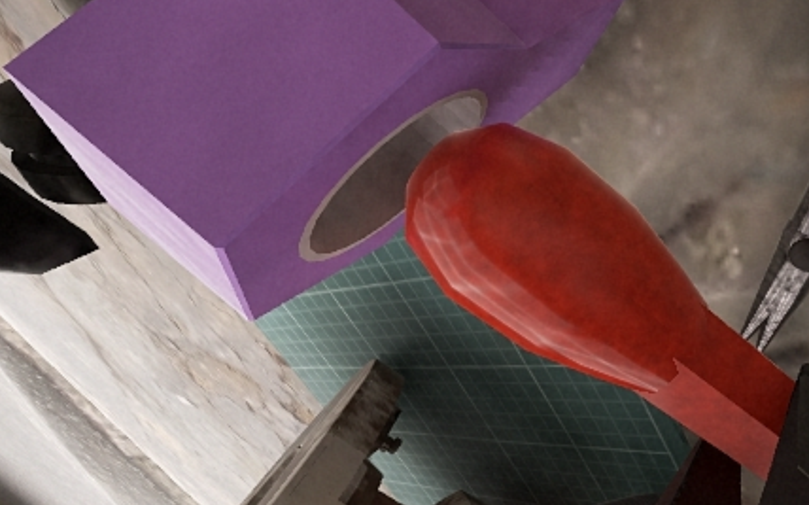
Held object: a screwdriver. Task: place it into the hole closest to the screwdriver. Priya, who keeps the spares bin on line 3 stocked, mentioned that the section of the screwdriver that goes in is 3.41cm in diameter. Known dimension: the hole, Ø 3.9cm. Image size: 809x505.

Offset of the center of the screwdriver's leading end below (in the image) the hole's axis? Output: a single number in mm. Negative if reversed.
-5
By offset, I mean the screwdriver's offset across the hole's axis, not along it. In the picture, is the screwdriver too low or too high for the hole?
It's too high in the picture.
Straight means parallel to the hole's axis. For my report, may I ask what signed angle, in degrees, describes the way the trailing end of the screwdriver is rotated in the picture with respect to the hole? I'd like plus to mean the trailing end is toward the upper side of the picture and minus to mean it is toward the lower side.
+5°
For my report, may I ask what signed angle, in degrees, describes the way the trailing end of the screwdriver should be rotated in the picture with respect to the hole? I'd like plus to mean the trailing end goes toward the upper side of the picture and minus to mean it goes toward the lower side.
-5°
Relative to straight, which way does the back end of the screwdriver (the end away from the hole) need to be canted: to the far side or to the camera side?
Camera side
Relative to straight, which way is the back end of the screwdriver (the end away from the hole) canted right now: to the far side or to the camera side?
Far side
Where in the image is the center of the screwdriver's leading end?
[433, 161]
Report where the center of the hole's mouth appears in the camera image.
[404, 175]
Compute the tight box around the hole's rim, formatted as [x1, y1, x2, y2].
[309, 96, 481, 254]
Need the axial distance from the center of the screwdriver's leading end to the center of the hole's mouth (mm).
2 mm
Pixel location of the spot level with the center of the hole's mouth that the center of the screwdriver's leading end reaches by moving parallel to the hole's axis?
[423, 152]
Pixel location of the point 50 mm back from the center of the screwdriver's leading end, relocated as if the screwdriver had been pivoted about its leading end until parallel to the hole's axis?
[630, 339]
